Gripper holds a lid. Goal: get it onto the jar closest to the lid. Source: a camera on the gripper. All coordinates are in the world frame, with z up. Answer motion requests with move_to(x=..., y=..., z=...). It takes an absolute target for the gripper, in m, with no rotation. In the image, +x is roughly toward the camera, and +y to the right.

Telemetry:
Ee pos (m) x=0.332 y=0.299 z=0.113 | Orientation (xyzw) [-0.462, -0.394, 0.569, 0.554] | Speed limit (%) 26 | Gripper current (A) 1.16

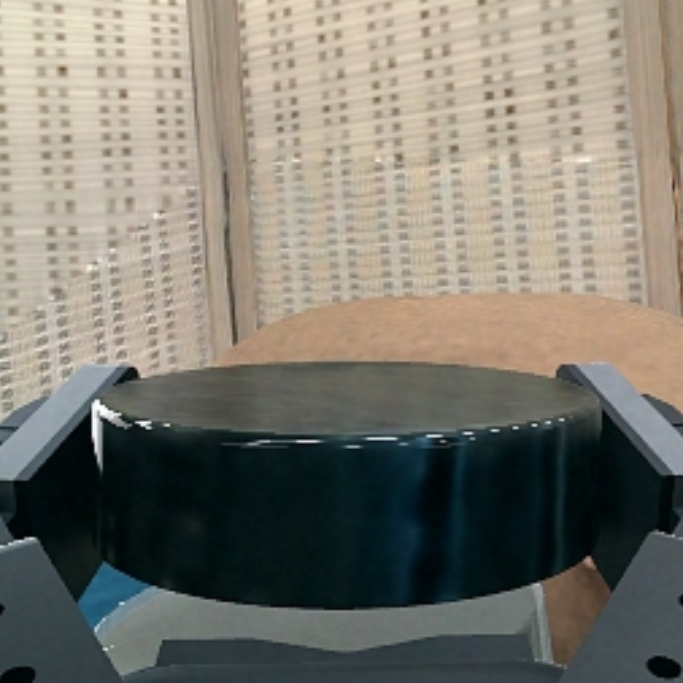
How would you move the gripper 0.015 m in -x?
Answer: move_to(x=0.317, y=0.299, z=0.113)

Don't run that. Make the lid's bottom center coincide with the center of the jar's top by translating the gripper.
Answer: move_to(x=0.335, y=0.294, z=0.104)
